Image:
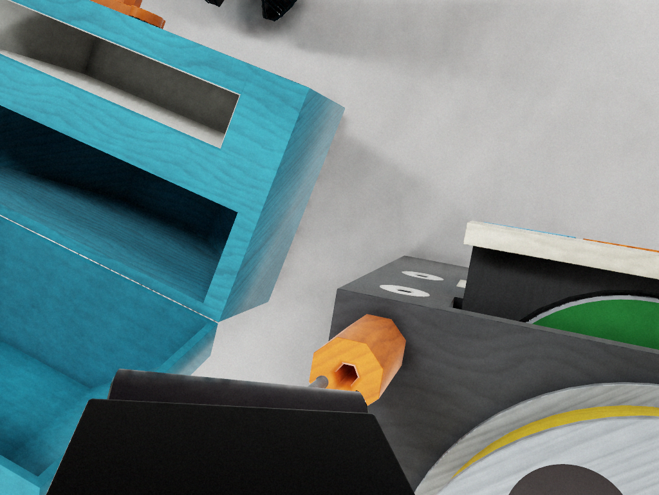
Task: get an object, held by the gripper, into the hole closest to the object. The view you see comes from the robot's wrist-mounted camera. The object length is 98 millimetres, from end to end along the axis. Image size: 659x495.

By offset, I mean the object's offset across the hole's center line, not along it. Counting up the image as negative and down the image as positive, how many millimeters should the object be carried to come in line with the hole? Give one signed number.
+4 mm

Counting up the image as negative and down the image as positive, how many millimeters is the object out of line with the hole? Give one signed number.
-4 mm

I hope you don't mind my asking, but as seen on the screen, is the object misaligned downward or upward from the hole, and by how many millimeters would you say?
Upward, 4 mm
